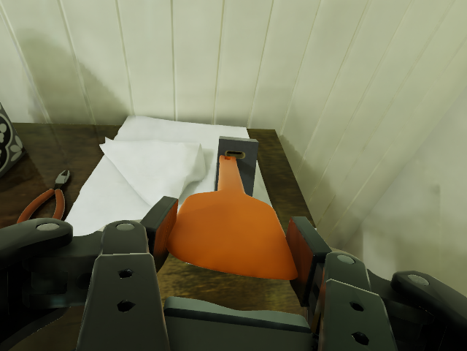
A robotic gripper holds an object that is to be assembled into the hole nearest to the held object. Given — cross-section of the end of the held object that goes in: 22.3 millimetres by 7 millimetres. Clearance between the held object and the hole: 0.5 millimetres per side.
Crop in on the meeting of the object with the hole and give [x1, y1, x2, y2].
[170, 110, 270, 210]
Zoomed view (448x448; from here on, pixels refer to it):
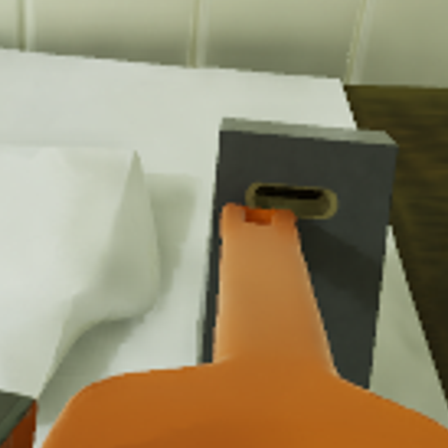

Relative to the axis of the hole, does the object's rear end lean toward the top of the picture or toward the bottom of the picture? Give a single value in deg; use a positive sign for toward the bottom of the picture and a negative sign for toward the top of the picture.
-1

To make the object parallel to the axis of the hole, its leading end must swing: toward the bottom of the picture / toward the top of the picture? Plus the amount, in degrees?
up, 1 deg

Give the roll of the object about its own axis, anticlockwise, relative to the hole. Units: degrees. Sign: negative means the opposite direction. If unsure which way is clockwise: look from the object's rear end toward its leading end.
-1

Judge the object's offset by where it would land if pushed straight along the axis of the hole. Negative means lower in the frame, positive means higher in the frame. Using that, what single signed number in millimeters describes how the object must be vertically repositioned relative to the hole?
+4.3 mm

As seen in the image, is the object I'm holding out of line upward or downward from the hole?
downward

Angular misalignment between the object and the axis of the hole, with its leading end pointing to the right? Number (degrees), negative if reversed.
0

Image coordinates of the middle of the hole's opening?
(291, 201)

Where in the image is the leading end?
(258, 216)

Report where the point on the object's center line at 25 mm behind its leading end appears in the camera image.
(259, 231)

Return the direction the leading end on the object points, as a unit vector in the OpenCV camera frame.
[-0.03, -0.24, 0.97]

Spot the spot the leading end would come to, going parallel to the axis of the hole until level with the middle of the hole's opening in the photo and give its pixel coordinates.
(258, 215)
